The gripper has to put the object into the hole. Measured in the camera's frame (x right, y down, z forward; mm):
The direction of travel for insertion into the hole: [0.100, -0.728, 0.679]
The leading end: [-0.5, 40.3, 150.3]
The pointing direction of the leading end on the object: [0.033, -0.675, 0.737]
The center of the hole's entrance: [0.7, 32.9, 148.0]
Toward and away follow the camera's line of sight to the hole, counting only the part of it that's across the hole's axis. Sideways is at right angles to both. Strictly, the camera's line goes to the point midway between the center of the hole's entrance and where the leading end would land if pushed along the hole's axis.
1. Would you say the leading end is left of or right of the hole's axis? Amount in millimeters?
0 mm
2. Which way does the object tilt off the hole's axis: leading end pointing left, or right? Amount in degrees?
4 deg left
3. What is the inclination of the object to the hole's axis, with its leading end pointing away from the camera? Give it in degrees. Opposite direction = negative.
5
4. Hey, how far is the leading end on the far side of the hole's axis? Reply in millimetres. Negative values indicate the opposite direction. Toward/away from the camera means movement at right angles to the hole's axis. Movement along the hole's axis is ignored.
7
